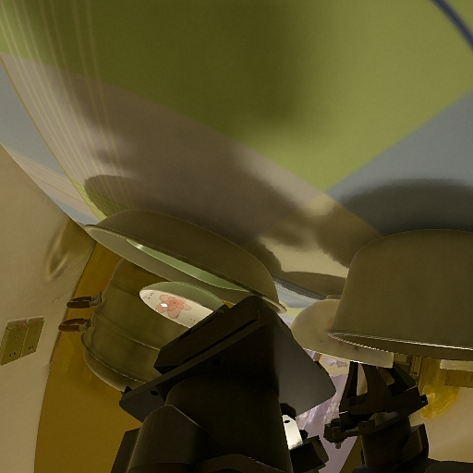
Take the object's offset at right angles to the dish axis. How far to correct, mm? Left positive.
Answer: 19 mm

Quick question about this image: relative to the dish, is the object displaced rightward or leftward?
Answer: It's displaced rightward.

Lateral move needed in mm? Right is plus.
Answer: -19 mm

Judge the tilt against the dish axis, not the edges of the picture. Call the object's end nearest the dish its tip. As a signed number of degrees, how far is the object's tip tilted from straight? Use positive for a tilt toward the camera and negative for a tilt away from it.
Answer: -16°

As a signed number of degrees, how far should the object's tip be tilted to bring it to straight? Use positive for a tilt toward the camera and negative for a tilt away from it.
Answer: +16°
